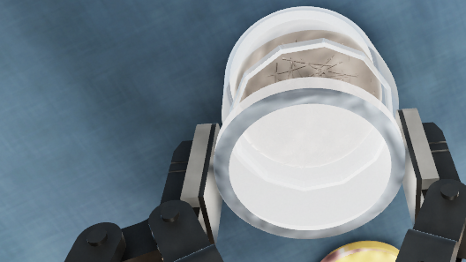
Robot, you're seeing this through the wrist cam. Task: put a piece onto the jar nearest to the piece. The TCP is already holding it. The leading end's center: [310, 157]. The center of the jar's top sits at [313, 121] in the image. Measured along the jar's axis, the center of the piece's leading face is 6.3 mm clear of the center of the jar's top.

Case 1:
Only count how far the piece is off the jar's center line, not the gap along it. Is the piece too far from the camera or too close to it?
Too far from the camera, by 10 mm.
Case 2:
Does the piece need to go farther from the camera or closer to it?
Closer to the camera, by 10 mm.
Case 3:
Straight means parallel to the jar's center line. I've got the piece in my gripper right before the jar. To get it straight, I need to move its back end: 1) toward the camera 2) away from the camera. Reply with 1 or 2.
1
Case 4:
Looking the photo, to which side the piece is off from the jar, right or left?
Left
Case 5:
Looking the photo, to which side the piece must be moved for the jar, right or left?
Right
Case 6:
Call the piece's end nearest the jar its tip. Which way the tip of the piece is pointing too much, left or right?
It points too much to the right.
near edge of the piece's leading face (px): [289, 79]
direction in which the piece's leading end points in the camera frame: [-0.07, -0.52, 0.85]
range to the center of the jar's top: 19.4 cm
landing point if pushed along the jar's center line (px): [308, 148]
